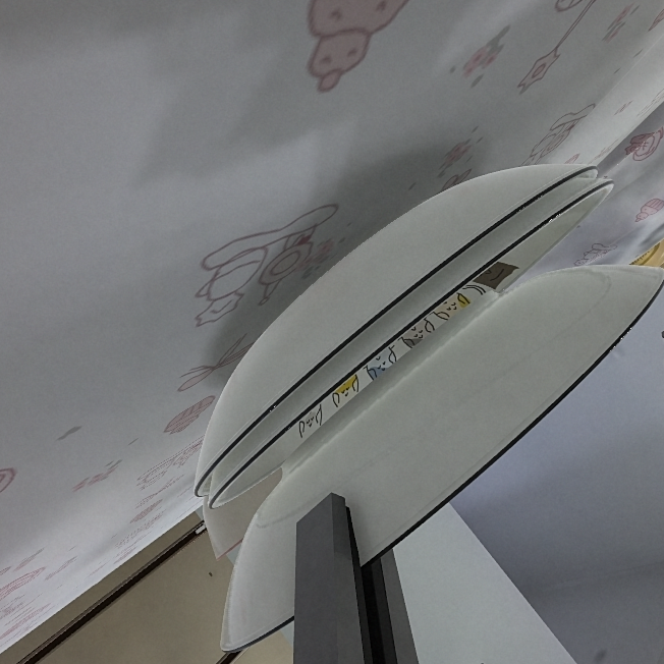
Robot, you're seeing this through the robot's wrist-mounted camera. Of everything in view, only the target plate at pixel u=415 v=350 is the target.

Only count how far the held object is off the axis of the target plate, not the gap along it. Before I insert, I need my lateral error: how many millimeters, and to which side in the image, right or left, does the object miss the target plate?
15.7 mm, left
